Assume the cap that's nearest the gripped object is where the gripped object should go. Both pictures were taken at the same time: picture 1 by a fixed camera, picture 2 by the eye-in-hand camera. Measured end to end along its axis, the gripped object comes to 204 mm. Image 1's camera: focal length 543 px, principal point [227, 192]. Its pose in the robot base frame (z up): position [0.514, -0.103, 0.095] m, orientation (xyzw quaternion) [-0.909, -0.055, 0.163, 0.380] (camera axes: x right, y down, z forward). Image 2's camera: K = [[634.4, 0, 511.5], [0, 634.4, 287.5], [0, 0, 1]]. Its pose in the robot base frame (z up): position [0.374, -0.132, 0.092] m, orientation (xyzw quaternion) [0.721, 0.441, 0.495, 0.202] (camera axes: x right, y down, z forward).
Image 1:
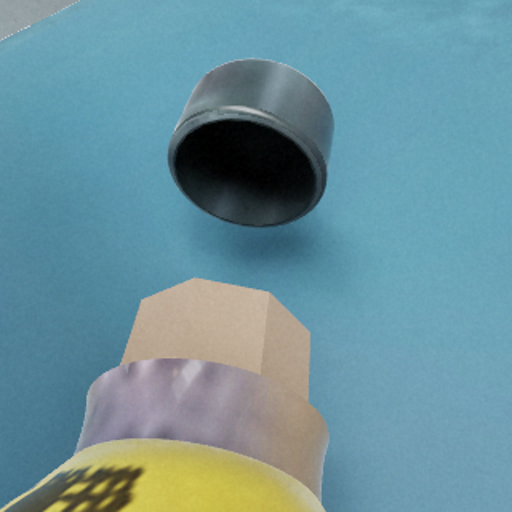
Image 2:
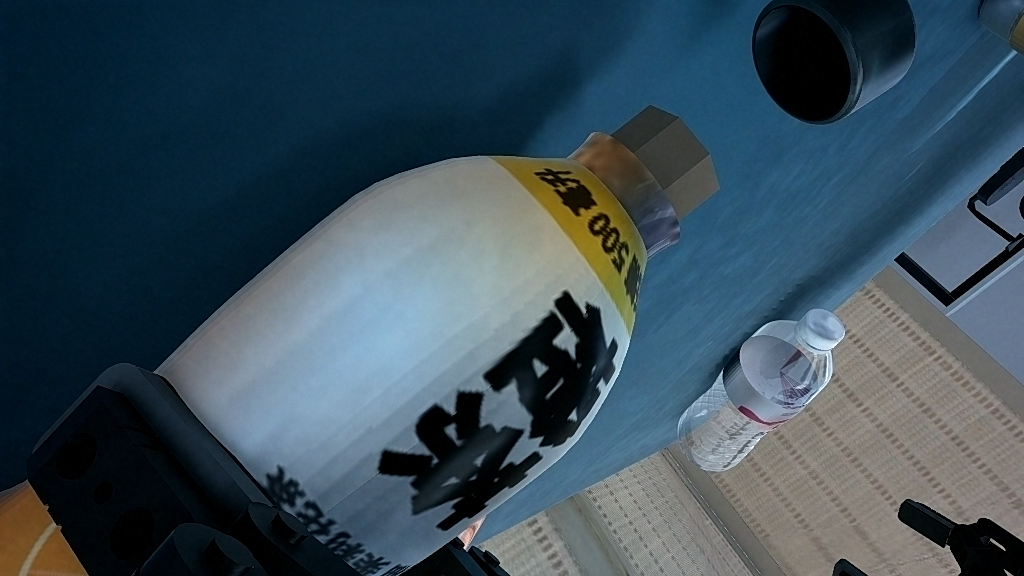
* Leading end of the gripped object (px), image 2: [678, 153]
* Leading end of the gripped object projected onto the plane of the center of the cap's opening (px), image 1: [264, 174]
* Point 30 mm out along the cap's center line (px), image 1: [201, 319]
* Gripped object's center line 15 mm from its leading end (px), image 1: [202, 443]
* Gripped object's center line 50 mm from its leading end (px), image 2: [495, 297]
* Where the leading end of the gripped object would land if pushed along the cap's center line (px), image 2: [795, 80]
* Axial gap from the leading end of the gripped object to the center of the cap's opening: 33 mm
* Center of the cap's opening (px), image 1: [243, 177]
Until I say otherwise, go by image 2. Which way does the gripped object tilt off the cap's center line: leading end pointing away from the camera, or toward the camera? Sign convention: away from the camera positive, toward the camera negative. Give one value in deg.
-4
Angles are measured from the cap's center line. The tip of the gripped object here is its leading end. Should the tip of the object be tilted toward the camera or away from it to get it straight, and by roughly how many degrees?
Away from the camera, 4°
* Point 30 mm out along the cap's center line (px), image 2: [689, 134]
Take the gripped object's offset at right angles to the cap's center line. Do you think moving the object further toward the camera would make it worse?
No
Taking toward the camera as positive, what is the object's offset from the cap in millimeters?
-3 mm
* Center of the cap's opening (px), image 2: [798, 65]
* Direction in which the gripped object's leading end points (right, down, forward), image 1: [0.14, -0.65, 0.74]
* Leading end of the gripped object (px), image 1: [221, 335]
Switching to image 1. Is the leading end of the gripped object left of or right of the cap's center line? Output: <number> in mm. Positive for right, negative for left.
+3
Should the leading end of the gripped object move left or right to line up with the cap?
Left
